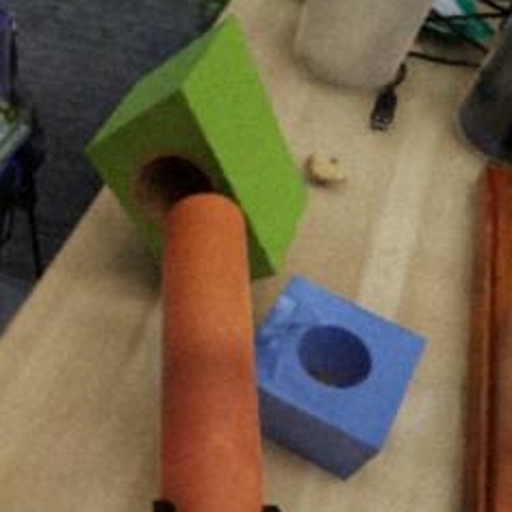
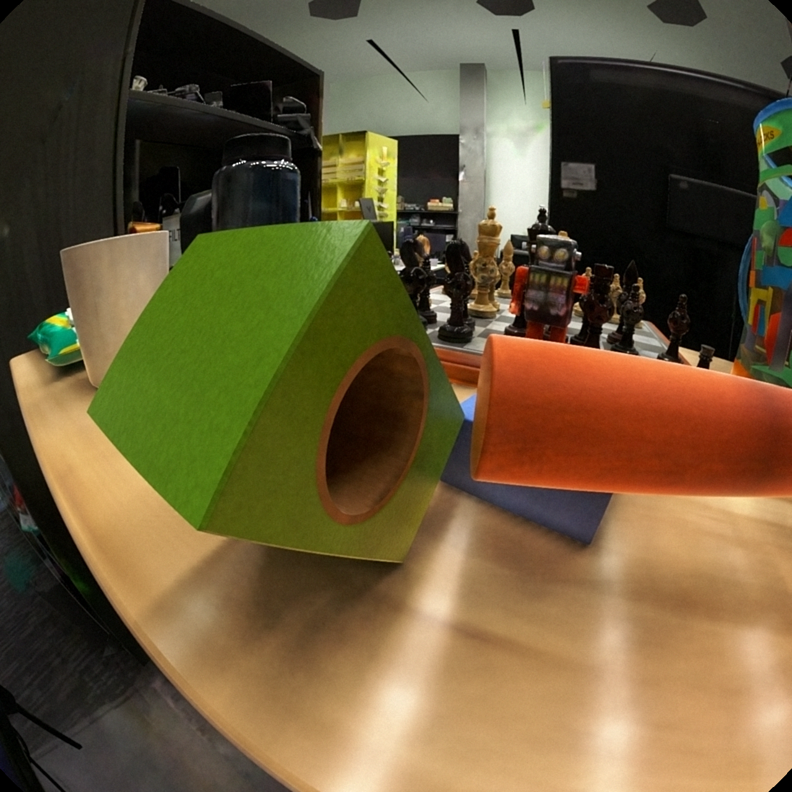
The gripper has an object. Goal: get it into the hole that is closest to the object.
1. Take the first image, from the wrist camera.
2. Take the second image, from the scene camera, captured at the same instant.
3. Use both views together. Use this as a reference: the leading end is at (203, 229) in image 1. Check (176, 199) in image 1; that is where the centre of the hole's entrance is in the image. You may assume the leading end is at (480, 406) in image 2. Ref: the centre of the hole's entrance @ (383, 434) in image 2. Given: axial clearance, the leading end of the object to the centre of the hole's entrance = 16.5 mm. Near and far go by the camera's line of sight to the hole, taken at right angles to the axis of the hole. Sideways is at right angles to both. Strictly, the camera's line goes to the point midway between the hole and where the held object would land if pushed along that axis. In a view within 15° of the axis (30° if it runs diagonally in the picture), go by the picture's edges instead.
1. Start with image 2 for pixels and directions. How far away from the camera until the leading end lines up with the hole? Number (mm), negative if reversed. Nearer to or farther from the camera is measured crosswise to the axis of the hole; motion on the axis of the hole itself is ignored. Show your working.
Image 2: leading end at (480, 406), hole at (383, 434)
Image 1: leading end at (203, 229), hole at (176, 199)
Let g be the gap along the axis, d the offset away from image 2's camera, and s the offset downward in image 2
s ≈ -13.1 mm
In image 2 it looks 20.8 mm out along the axis: 0.88 g + 0.47 d + 0.04 s = 20.8
In image 1 it looks 16.8 mm across the axis (right is positive): 0.98 d - 0.19 s = 16.8
Solving: g = 16.4 mm, d = 14.6 mm
Answer: -14.6

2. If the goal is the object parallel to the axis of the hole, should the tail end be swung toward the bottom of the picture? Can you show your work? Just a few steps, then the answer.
Leading end at (480, 406)
50 mm back along its center line: (652, 427)
If it were straight, that would be at (672, 460)
The difference has a component of 33.0 px toward the top of the picture
At about 3.94 px/mm, that's 33.0 / 3.94 = 8.4 mm
Its tail end leans asin(8.4 / 50) = 10° that way, so its leading end points toward the bottom of the picture
Answer: Yes

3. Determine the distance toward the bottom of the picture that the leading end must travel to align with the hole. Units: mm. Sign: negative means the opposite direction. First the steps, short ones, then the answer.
Leading end at (480, 406), hole at (383, 434)
Gap along the axis ≈ 16.5 mm
Pushed straight in, it lands at (422, 391)
Its miss has a component of 52.4 px toward the top of the picture
Scale that way ≈ 4.0 px/mm
Offset = 52.4 / 4.0 = 13.1 mm
Answer: 13.1

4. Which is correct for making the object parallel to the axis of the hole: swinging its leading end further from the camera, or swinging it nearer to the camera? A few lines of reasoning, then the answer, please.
If it were straight, the object would be seen about 75° from end-on
It's seen about 95° from end-on
Its tail end leans 95 - 75 = 20° further from the camera, so its leading end points nearer to the camera
Answer: Further
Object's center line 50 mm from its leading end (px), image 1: (205, 318)
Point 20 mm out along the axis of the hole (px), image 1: (160, 226)
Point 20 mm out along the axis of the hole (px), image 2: (462, 461)
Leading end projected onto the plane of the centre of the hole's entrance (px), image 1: (215, 206)
